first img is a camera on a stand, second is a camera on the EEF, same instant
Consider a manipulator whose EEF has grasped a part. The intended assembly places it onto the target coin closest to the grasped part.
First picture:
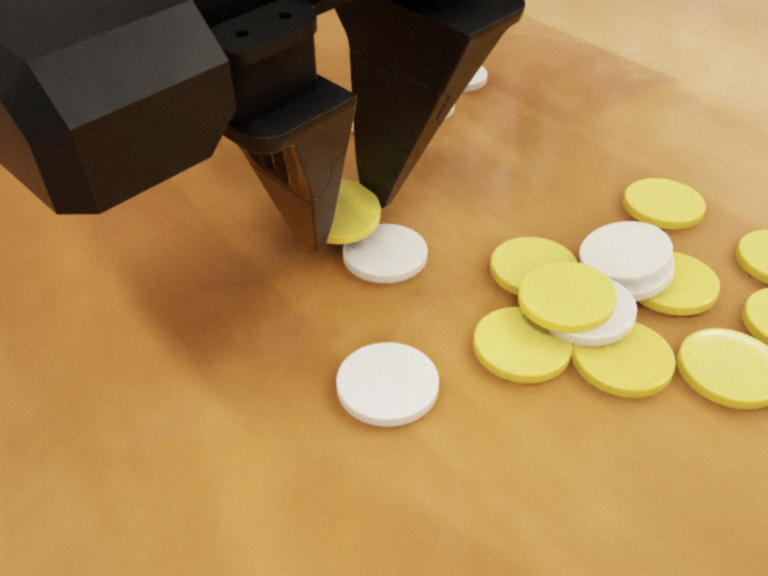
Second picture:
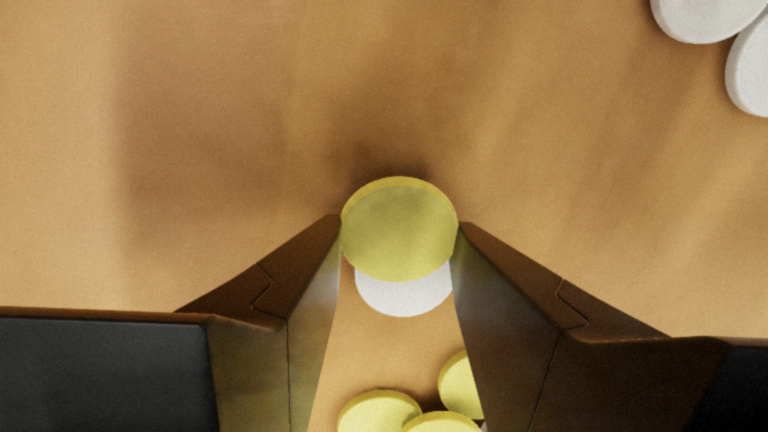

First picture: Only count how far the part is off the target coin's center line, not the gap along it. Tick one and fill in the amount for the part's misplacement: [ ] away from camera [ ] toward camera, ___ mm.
Away from camera, 9 mm
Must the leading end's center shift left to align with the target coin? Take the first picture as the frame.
No
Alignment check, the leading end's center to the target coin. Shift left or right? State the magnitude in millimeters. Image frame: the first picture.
15 mm right
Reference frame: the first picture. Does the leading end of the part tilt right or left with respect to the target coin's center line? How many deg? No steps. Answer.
4 degrees left
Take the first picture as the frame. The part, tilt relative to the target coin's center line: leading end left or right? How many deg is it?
4 degrees left
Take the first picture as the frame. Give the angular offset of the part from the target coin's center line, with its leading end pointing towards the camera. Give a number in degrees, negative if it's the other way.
-9
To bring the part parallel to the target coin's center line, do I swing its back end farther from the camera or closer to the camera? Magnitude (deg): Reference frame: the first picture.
9 degrees farther
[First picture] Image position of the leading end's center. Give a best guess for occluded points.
(338, 214)
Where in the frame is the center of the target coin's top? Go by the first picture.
(385, 248)
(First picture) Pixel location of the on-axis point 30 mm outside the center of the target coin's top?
(385, 171)
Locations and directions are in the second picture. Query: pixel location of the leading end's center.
(398, 228)
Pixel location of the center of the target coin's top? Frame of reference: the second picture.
(406, 274)
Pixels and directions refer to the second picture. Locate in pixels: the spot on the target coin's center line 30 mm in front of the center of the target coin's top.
(424, 349)
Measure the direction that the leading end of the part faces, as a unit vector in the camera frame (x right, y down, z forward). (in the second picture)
[-0.01, -0.53, 0.85]
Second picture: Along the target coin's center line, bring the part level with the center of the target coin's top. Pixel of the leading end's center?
(394, 215)
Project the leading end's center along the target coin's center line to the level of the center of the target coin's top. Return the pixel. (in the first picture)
(339, 232)
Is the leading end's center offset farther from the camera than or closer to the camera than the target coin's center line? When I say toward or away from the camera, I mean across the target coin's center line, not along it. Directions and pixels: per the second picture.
Closer
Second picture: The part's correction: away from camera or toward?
Away from the camera.
